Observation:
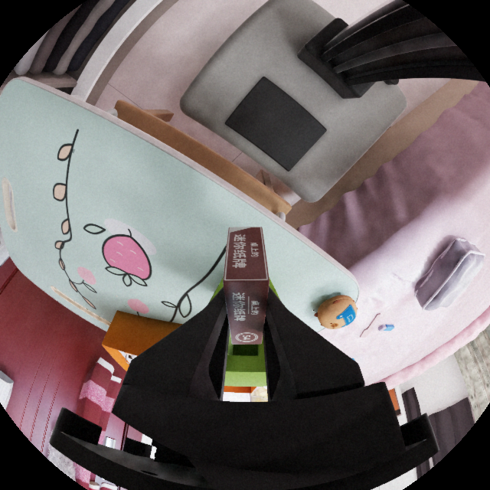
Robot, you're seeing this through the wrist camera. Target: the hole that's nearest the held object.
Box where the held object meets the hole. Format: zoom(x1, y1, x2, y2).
zoom(140, 160, 370, 390)
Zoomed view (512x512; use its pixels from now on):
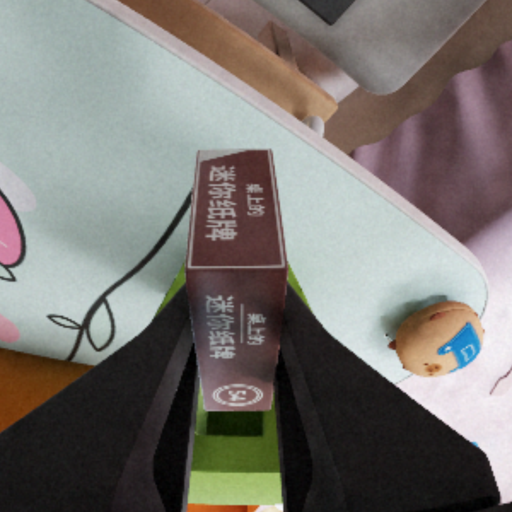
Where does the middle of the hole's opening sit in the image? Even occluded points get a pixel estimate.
(232, 379)
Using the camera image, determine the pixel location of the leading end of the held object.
(237, 352)
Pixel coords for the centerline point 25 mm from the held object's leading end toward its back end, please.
(236, 304)
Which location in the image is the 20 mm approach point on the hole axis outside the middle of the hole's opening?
(230, 350)
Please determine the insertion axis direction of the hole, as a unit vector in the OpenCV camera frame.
[0.03, 0.81, 0.59]
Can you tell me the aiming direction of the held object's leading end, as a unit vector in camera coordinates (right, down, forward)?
[0.01, 0.79, 0.61]
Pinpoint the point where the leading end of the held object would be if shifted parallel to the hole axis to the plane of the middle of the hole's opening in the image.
(238, 391)
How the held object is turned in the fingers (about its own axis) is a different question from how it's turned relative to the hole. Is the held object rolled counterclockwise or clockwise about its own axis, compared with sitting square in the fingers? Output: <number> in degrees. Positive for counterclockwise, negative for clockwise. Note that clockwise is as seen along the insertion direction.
+1
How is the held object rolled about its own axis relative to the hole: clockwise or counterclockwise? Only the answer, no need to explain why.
counterclockwise
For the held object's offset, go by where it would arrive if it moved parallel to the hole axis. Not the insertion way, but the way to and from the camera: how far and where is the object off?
5 mm too close to the camera
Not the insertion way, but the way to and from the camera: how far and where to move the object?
5 mm farther from the camera
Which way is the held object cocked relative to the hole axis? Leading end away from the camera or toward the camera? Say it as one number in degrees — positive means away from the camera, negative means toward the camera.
+1
